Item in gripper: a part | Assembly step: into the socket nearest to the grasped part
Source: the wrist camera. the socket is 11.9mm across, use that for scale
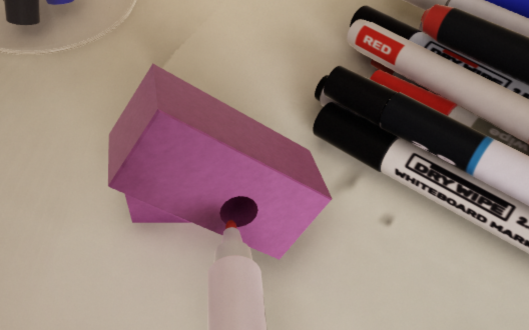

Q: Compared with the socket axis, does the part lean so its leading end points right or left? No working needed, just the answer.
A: right

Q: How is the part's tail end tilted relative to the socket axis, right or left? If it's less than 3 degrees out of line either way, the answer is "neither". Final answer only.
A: left
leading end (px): [230, 220]
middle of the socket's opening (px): [239, 211]
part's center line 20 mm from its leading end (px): [233, 266]
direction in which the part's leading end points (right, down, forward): [-0.09, -0.64, 0.76]
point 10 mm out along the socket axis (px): [244, 231]
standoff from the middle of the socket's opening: 4 mm
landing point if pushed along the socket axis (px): [229, 213]
